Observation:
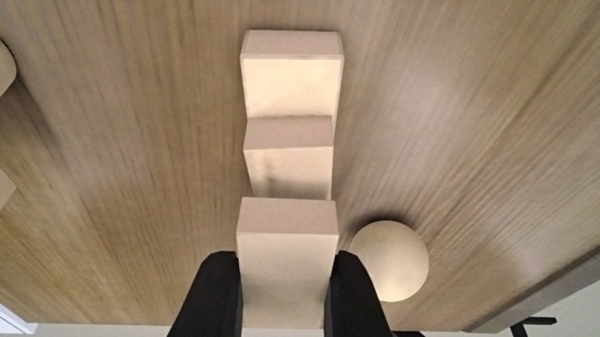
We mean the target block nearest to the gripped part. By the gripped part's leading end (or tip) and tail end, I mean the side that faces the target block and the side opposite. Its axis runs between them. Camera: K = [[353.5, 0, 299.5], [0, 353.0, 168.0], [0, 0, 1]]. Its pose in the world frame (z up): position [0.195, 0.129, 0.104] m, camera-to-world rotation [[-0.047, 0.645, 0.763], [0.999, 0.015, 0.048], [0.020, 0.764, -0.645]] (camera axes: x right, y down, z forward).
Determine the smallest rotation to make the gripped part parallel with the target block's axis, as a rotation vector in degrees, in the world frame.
[-1, 8, 0]
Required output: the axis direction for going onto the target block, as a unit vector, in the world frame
[0.00, 0.00, -1.00]
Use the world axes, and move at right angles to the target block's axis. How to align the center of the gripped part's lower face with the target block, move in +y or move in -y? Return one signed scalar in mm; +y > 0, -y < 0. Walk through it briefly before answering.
Move right ≈ 2.6 mm, along [-0.02, 1.00, 0.00]
Move away from the camera ≈ -13.3 mm, along [1.00, 0.02, 0.00]
y: 2.6 × 1.0 + -13.3 × 0.02 = 2.3 mm
=> 2.3
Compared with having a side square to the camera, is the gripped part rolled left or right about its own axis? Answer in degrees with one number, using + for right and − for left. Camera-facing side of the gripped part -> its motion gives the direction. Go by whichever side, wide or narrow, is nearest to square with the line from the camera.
1
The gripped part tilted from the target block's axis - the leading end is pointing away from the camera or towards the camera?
away
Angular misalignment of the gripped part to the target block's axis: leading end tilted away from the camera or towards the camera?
away
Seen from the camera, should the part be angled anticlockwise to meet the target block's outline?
Yes
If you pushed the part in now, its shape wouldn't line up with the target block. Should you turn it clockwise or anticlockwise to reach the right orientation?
Turn it anticlockwise.
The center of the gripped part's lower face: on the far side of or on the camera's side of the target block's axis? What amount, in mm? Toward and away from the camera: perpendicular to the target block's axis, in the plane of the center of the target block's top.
far side, 13.3 mm
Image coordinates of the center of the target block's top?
x=292, y=203
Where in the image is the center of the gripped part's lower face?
x=285, y=254
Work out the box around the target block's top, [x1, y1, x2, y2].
[241, 145, 334, 244]
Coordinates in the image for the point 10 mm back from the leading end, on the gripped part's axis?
x=285, y=278
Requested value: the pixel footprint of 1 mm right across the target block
2.7
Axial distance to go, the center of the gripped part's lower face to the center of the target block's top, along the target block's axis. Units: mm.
13.9 mm
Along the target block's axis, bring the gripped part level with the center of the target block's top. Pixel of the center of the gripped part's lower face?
x=286, y=222
